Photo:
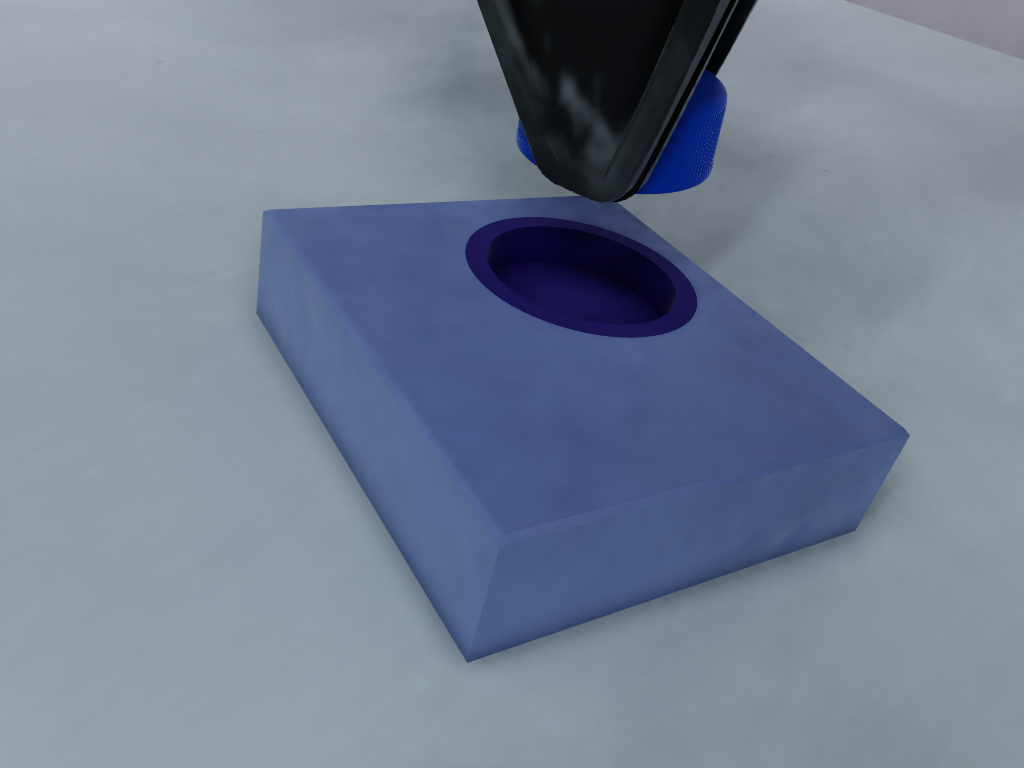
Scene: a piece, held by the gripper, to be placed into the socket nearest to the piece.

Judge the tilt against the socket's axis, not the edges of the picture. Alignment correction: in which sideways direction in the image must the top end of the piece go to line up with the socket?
Right
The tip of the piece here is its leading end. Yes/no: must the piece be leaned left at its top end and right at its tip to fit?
no
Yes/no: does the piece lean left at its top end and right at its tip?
yes
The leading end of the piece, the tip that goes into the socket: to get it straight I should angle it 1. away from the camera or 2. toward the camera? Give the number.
2
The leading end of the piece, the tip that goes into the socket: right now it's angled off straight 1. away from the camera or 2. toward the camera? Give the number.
1
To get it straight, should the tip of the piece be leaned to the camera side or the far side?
Lean it 3° to the camera side.
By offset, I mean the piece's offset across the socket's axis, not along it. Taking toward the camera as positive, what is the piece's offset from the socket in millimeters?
2.7 mm
